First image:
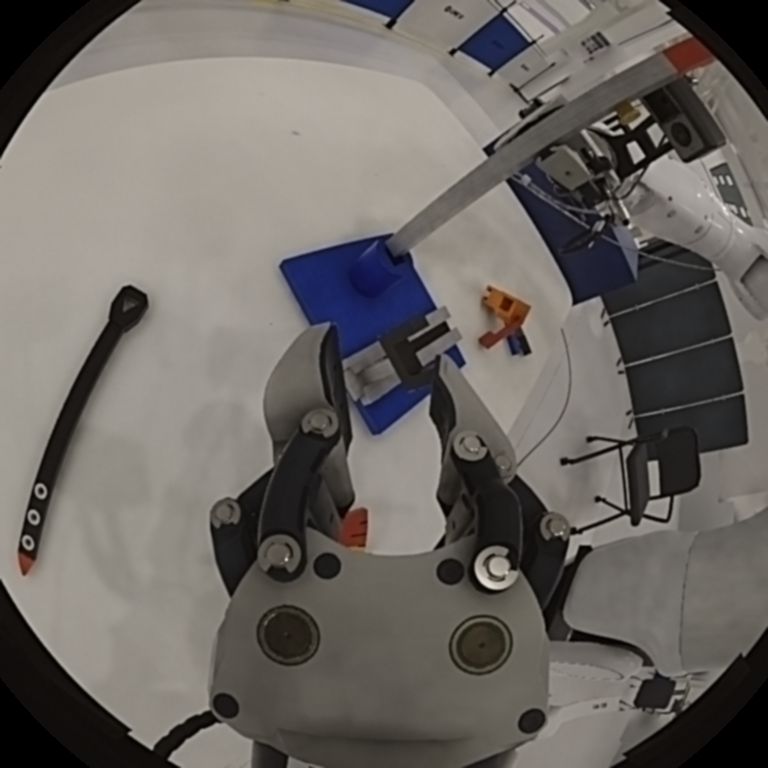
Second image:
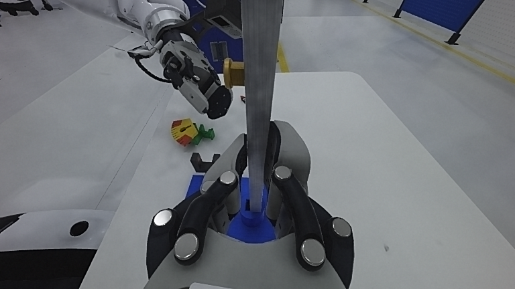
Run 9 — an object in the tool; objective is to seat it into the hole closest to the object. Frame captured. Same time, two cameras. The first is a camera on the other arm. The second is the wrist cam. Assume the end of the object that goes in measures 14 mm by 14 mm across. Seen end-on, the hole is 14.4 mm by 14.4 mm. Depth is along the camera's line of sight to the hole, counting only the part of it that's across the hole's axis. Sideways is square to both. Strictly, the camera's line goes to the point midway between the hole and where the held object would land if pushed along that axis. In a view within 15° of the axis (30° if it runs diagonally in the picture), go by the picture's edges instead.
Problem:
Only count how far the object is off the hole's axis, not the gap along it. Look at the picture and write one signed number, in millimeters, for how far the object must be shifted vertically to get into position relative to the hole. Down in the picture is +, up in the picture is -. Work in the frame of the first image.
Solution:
+4.9 mm

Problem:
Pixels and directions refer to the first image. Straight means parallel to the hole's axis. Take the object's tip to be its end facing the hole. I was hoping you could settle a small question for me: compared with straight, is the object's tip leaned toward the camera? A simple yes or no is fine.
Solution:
Yes

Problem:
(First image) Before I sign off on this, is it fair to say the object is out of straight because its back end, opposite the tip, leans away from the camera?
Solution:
Yes
